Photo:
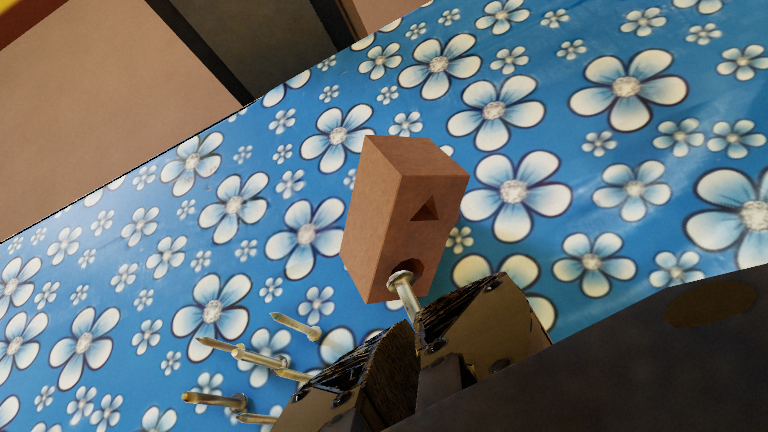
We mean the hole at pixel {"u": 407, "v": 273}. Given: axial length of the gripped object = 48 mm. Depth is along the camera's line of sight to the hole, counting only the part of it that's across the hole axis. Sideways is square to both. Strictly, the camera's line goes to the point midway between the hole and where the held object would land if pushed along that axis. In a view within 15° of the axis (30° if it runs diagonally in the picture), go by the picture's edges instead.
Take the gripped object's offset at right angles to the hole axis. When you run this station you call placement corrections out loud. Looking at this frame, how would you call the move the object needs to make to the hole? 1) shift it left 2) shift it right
2
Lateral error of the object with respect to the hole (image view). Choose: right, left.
Left
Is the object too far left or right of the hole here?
left
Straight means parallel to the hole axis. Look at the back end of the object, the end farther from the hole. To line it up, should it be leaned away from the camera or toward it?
Toward it
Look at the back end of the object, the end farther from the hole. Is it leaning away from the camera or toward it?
Away
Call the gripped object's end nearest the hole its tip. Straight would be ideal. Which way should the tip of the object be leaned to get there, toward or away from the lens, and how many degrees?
Away from the lens, 7°
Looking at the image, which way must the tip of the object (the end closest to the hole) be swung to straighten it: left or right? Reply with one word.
left
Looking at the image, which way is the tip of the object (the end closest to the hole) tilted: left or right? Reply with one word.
right
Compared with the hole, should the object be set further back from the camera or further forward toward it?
Further back
